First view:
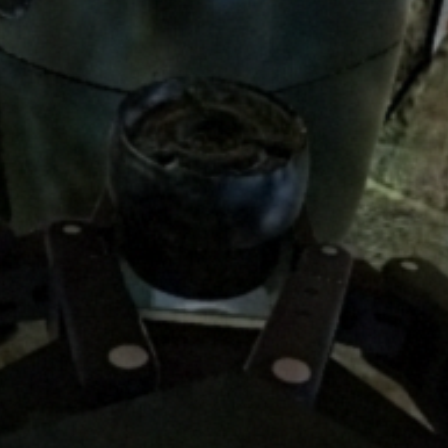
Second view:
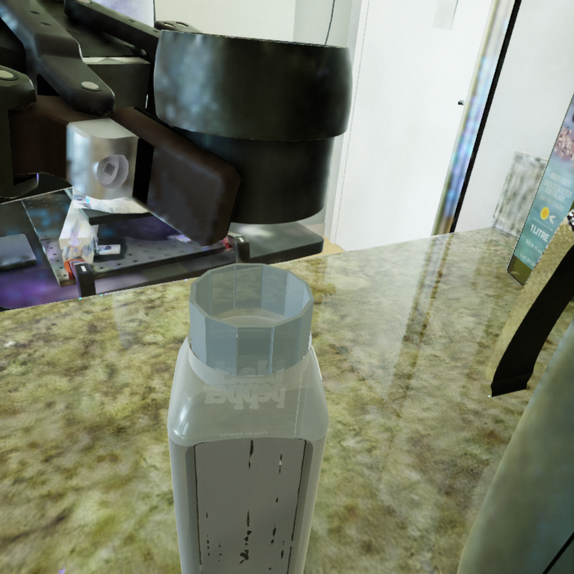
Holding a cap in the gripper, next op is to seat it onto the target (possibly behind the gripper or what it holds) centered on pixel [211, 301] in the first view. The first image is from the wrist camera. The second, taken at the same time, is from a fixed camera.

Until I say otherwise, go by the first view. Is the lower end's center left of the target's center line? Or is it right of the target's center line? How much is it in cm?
0.5 cm left
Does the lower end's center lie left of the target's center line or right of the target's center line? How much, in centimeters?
0.5 cm left
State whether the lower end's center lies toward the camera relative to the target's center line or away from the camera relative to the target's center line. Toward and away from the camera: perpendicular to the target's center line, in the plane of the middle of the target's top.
Toward
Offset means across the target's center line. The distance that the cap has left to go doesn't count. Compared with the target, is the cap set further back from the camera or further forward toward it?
Further forward
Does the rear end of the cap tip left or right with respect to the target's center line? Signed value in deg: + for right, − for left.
-0.7
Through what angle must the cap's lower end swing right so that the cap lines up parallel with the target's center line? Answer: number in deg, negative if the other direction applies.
-0.7
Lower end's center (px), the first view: (201, 246)
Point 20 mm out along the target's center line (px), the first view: (217, 259)
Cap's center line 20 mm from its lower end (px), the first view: (207, 192)
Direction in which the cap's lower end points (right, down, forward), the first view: [-0.13, 0.71, 0.69]
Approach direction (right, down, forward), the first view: [-0.14, 0.71, 0.69]
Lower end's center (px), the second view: (249, 196)
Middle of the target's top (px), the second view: (251, 291)
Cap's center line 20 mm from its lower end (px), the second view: (252, 128)
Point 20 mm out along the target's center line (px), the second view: (254, 235)
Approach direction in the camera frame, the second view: [-0.07, 0.86, 0.51]
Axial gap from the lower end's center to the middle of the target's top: 3.0 cm
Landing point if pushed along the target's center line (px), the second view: (247, 279)
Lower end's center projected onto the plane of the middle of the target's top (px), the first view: (194, 312)
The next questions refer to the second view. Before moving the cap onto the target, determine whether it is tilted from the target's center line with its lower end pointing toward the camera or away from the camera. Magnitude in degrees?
0.3 deg toward
